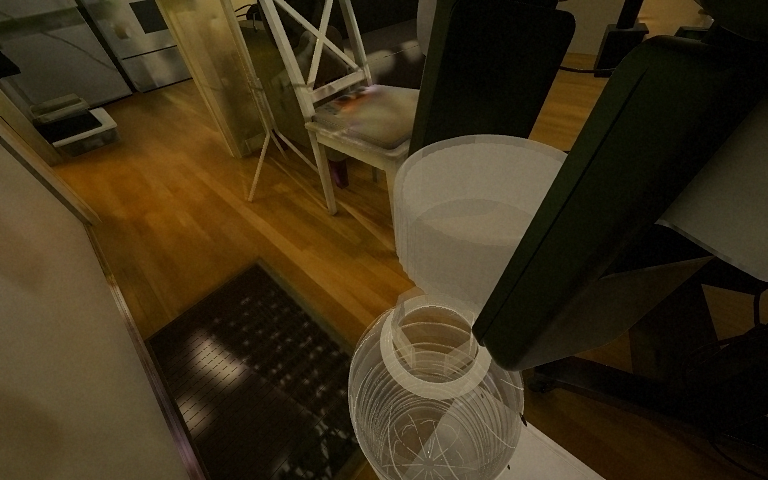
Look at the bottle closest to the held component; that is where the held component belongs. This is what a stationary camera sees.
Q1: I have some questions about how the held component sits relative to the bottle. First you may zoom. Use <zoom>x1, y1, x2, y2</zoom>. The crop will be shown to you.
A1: <zoom>290, 30, 690, 430</zoom>
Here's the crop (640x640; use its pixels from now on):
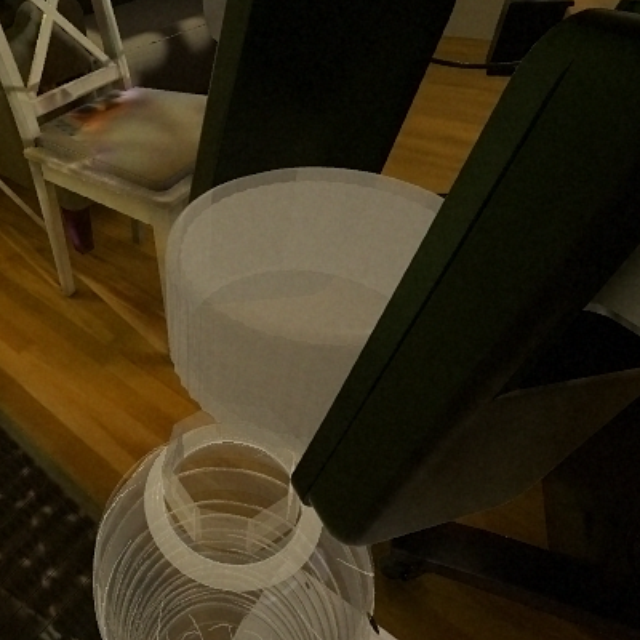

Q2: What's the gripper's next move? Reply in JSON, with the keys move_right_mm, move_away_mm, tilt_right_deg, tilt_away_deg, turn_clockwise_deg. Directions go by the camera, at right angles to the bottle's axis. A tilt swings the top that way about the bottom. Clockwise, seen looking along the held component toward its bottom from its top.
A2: {"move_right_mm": -7.2, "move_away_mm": 4.4, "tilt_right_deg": 0, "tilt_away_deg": 0, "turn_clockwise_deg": 0}
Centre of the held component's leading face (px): [302, 340]
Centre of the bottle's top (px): [233, 457]
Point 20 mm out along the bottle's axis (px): [237, 377]
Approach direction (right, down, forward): [0.09, 0.72, 0.69]
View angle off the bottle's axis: 32°

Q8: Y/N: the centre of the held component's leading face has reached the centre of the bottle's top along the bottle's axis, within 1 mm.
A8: No
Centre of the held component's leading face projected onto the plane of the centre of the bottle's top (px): [276, 489]
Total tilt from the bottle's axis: 0°
